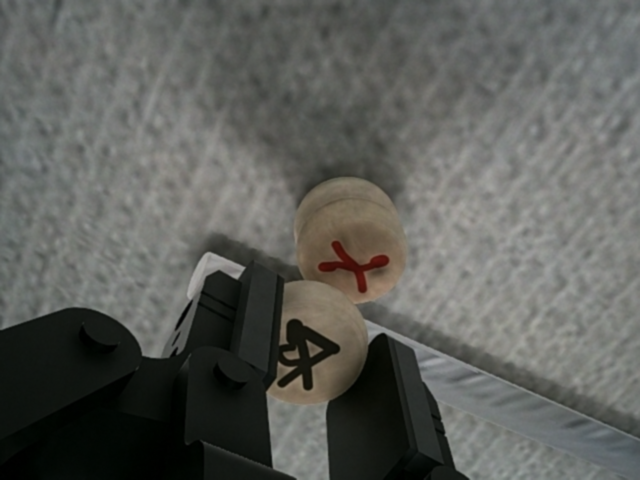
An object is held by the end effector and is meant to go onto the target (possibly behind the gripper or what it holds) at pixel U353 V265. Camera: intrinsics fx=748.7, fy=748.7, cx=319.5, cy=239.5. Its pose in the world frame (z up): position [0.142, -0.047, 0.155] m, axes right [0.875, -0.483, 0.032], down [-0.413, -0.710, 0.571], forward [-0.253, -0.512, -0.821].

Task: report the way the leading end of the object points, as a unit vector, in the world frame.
[-0.09, -0.18, -0.98]

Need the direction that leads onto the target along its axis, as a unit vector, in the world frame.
[0.00, 0.00, -1.00]

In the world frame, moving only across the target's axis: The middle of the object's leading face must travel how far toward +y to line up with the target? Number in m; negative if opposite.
-0.0014

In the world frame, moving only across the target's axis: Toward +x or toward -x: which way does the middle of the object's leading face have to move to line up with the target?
+x

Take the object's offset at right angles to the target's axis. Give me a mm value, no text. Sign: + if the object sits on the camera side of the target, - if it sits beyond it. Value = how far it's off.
-3.8

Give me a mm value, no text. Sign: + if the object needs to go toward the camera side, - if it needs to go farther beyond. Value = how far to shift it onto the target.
3.8

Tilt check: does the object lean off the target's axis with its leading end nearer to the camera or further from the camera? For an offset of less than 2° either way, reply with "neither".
further

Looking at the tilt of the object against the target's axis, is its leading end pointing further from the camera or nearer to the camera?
further

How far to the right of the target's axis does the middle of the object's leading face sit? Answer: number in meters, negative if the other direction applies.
-0.0113

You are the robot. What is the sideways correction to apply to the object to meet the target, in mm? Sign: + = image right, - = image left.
+11.3 mm
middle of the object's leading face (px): (304, 328)
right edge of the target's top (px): (406, 262)
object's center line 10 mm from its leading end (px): (305, 354)
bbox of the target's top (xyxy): [300, 222, 406, 306]
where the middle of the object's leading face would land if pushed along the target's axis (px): (303, 282)
